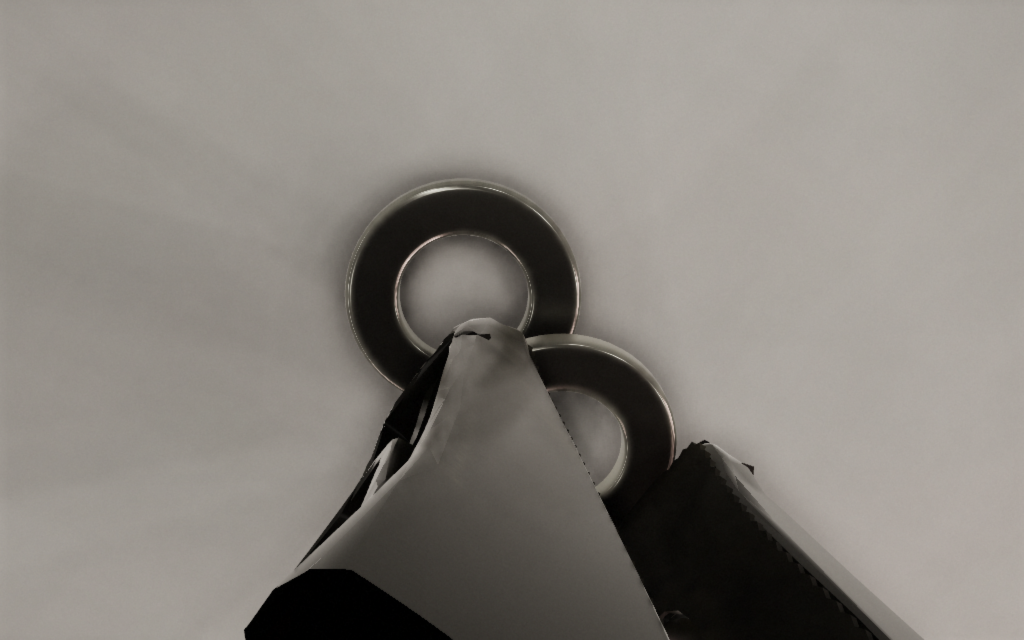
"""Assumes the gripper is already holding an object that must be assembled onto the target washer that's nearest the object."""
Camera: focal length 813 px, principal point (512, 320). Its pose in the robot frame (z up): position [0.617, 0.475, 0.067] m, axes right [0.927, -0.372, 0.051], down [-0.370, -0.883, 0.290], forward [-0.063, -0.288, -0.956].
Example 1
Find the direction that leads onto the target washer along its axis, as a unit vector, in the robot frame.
[0.00, 0.00, -1.00]
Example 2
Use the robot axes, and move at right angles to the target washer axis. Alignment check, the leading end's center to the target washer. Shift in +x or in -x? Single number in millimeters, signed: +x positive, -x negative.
-3
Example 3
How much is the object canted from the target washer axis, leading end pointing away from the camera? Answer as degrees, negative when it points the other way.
-3
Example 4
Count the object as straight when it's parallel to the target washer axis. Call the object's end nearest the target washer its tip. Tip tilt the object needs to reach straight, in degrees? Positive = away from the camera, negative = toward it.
+3°
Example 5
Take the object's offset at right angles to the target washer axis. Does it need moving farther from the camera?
No.
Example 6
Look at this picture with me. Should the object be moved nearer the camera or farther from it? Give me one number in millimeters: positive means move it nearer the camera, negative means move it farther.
+12 mm
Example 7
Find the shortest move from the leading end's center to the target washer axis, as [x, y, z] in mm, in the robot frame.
[-2.7, 13.5, 0.0]
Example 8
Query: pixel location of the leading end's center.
(556, 442)
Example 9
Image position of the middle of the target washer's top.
(463, 301)
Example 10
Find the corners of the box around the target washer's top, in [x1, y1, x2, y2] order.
[344, 181, 582, 410]
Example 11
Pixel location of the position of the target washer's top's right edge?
(582, 284)
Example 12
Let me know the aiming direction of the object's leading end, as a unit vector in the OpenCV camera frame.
[-0.06, -0.34, 0.94]
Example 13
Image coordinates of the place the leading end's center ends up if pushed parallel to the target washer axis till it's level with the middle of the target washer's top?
(553, 428)
